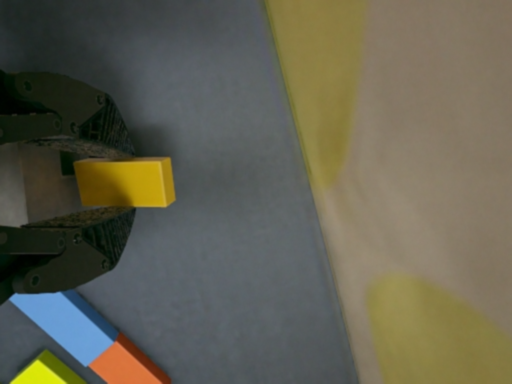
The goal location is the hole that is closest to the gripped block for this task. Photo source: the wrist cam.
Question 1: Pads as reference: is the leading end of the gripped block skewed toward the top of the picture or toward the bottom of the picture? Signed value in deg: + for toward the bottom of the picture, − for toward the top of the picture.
0

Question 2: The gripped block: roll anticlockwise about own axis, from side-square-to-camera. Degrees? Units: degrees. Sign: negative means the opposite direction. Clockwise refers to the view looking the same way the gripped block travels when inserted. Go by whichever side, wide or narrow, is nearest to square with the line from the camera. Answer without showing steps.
15

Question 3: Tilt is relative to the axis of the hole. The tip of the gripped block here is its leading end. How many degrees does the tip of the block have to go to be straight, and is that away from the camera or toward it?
7°, toward the camera

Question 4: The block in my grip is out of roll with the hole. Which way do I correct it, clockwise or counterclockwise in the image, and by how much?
Clockwise, by 11°.

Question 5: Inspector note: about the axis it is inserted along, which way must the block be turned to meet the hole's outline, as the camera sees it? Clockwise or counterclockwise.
clockwise

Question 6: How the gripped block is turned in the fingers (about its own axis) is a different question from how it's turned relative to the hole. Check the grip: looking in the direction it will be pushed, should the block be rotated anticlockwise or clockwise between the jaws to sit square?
It should be rotated clockwise between the jaws.

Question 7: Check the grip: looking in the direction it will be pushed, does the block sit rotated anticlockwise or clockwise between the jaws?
It sits rotated anticlockwise between the jaws.
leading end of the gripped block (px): (85, 181)
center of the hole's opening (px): (70, 148)
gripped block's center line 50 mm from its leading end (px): (157, 181)
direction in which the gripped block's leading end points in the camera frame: [-0.99, -0.01, 0.17]

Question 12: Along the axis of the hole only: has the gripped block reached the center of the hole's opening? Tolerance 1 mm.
no
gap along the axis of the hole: 7.1 mm
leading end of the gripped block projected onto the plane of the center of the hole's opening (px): (74, 182)
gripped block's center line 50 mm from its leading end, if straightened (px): (161, 179)
